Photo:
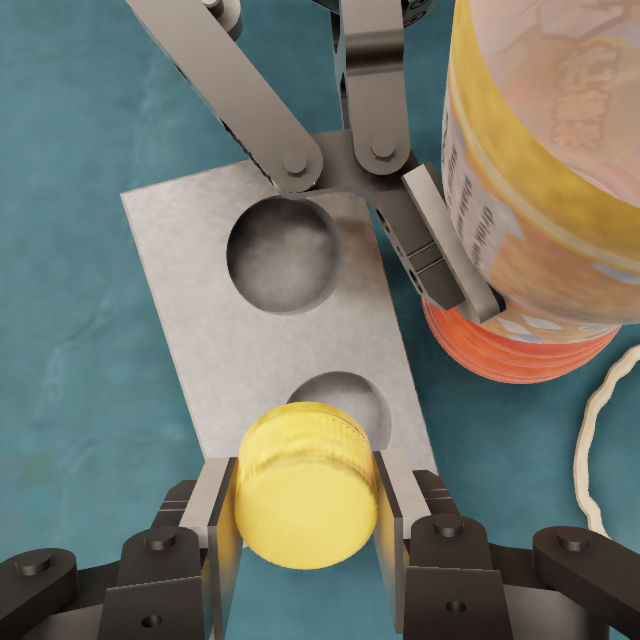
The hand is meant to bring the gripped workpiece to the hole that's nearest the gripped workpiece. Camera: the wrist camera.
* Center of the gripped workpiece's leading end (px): (305, 459)
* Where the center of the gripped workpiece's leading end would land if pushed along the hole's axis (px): (279, 422)
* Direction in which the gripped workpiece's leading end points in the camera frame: [-0.04, -0.40, 0.92]
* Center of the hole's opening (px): (336, 428)
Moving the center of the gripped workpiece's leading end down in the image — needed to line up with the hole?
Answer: Yes
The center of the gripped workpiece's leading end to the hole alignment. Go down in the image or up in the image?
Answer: Down
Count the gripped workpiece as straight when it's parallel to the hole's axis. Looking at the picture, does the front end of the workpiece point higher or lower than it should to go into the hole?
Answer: higher
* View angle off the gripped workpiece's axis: 35 degrees
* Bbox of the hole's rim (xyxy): [279, 371, 391, 484]
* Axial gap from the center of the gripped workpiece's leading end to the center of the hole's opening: 36.0 mm
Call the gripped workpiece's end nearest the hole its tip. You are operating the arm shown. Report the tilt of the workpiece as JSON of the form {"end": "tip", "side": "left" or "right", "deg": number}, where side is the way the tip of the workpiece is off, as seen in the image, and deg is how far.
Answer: {"end": "tip", "side": "right", "deg": 10}
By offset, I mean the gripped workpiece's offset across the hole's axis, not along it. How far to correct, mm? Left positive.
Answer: -16.4 mm
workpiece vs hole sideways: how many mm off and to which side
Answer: 16.4 mm, left
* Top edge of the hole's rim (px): (336, 371)
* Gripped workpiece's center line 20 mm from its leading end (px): (307, 516)
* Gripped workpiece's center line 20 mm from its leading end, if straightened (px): (324, 487)
